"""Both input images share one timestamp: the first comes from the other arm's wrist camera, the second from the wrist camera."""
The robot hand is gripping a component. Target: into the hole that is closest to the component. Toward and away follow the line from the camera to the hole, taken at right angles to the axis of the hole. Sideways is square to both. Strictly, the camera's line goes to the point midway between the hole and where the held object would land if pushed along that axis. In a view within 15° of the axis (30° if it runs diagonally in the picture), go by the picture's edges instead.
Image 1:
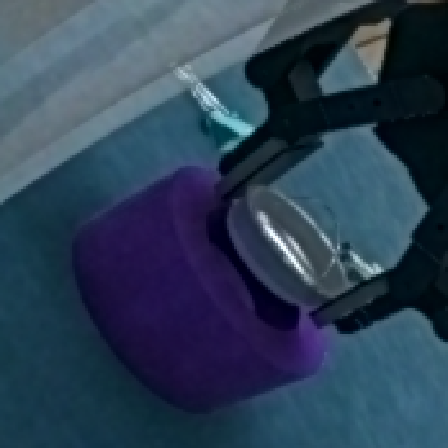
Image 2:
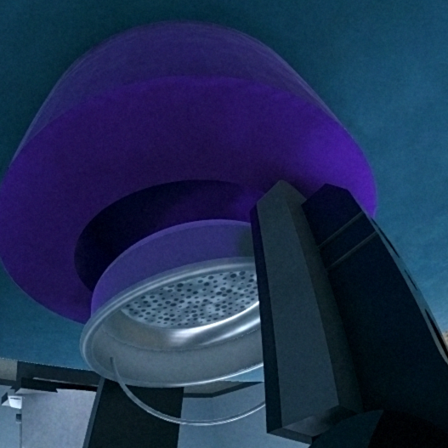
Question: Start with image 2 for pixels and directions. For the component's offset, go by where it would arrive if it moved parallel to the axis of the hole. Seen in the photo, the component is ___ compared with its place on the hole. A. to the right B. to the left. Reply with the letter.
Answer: A

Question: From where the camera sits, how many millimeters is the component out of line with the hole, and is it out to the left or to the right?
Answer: 1 mm, to the right

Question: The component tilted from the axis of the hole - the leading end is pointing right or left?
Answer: left

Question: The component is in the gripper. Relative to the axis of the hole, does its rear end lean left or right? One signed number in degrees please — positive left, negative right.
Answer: -5

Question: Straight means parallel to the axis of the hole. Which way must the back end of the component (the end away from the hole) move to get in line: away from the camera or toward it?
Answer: Away from the camera

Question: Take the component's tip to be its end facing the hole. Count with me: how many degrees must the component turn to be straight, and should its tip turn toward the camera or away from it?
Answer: 5 degrees, toward the camera.

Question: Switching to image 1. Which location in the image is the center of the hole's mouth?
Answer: [255, 267]

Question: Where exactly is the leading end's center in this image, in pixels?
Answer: [267, 259]

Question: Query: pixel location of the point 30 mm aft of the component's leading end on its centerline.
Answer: [335, 220]

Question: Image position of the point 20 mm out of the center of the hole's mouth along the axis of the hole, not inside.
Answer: [303, 247]

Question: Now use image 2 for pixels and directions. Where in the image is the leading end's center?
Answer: [197, 285]

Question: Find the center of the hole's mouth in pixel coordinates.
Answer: [190, 267]

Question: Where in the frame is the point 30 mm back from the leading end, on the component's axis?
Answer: [228, 417]

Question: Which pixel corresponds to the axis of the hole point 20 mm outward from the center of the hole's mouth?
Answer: [199, 349]

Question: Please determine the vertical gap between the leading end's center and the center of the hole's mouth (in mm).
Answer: 5 mm

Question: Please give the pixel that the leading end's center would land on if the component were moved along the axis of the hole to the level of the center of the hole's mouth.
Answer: [195, 266]

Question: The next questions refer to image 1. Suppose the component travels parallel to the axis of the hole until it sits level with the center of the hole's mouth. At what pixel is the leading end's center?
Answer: [254, 265]
